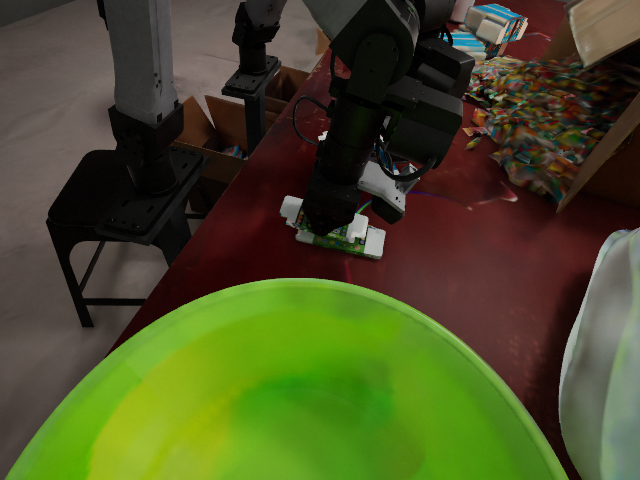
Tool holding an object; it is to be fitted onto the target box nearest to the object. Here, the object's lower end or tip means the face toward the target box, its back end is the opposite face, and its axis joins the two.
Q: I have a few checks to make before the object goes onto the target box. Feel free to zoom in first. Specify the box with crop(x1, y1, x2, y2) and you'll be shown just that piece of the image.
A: crop(220, 120, 420, 320)
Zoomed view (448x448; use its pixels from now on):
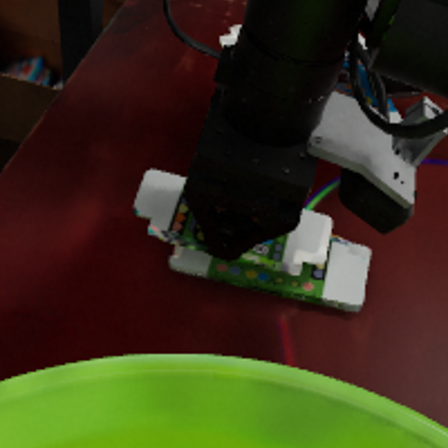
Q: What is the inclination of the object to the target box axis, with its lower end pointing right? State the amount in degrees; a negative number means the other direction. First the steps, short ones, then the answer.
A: Lower end at [232, 224]
10 mm back along its center line: [234, 214]
If it were straight, that would be at [233, 213]
The difference has a component of 1.2 px right
At about 1.52 px/mm, that's 1.2 / 1.52 = 0.8 mm
Its back end leans asin(0.8 / 10) = 5° that way, so its lower end points left
Answer: -5
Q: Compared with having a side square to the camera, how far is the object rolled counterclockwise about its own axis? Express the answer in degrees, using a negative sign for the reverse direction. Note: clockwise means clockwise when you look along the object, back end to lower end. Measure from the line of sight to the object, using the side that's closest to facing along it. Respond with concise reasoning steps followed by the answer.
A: Across its lower end, its midline runs from [136, 198] to [327, 250]
Square to the camera, that would run from [136, 198] to [327, 250]
So it's rolled about 0°
Answer: 0
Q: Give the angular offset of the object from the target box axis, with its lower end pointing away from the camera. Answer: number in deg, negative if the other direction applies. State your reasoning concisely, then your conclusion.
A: Lower end at [232, 224]
10 mm back along its center line: [234, 214]
If it were straight, that would be at [233, 213]
The difference has a component of 0.1 px toward the camera
At about 1.08 px/mm, that's 0.1 / 1.08 = 0.1 mm
Its back end leans asin(0.1 / 10) = 1° that way, so its lower end points away from the camera
Answer: 1
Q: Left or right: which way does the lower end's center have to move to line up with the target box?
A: Right
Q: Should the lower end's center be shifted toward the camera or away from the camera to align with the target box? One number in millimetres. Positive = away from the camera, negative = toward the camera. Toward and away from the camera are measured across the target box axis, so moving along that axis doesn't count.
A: -1.4
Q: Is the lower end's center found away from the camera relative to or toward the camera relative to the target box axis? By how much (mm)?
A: Away, 1.4 mm
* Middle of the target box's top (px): [271, 252]
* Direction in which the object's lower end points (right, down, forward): [-0.17, 0.62, 0.76]
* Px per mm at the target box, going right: 1.5
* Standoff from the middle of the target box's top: 18.9 mm
